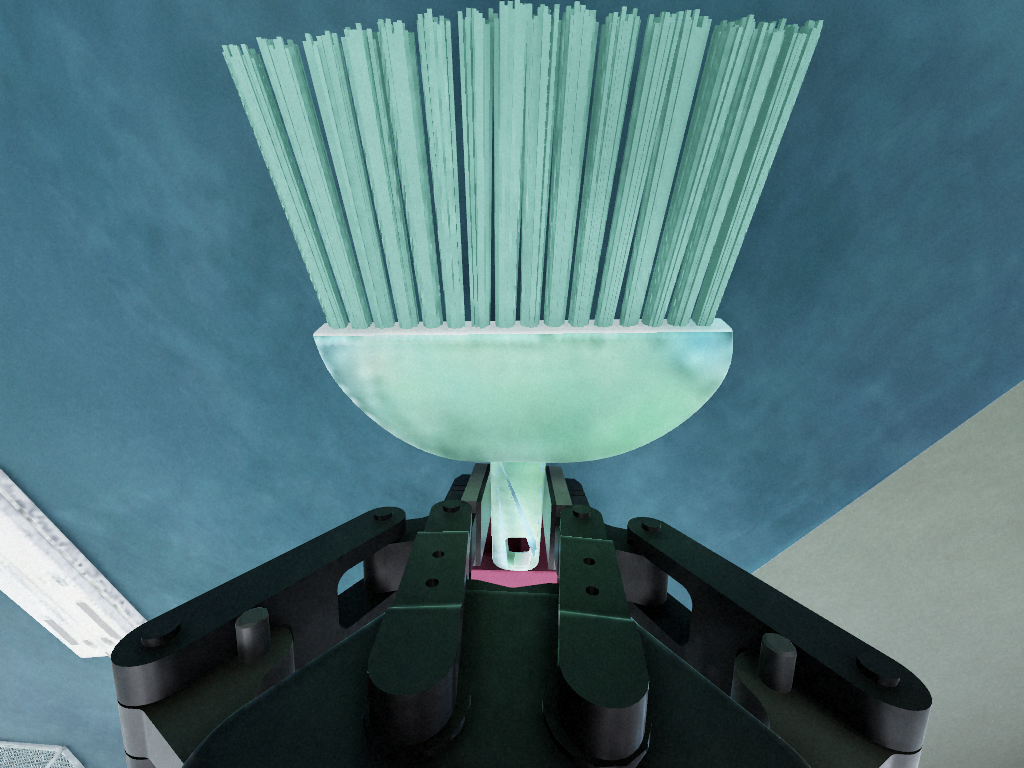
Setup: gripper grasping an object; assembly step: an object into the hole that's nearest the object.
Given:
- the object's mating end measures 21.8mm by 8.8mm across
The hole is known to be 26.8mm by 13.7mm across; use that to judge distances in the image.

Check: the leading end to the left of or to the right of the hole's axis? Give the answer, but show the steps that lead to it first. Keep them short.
Leading end at (516, 563), hole at (495, 544)
Gap along the axis ≈ 1.0 mm
Pushed straight in, it lands at (516, 564)
Its miss has a component of 21.0 px to the right
Scale that way ≈ 1.99 px/mm
Offset = 21.0 / 1.99 = 10.6 mm
=> right

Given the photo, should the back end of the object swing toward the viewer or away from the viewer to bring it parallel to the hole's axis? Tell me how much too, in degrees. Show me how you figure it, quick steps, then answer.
Leading end at (516, 563)
50 mm back along its center line: (518, 494)
If it were straight, that would be at (519, 482)
The difference has a component of 11.0 px toward the viewer
At about 1.63 px/mm, that's 11.0 / 1.63 = 6.7 mm
Its back end leans asin(6.7 / 50) = 8° that way, so its leading end points away from the viewer
=> away, 8°

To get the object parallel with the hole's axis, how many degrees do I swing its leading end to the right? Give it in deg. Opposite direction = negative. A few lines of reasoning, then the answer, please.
Leading end at (516, 563)
50 mm back along its center line: (518, 494)
If it were straight, that would be at (519, 482)
The difference has a component of 1.1 px to the left
At about 2.37 px/mm, that's 1.1 / 2.37 = 0.5 mm
Its back end leans asin(0.5 / 50) = 1° that way, so its leading end points to the right
=> -1

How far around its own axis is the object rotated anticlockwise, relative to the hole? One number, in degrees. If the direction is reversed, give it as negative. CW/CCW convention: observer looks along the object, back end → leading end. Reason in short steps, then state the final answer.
Across its leading end, its midline runs from (501, 562) to (530, 563)
Matched to the hole, that would run from (501, 563) to (530, 563)
So it's rolled about 1° clockwise
=> -1

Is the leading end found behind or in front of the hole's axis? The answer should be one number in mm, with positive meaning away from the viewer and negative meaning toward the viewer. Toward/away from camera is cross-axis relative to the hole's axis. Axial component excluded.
-11.9
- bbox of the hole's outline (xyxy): [468, 533, 521, 556]
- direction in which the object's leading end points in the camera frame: [-0.01, 0.83, 0.55]
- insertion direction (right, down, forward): [-0.02, 0.90, 0.43]
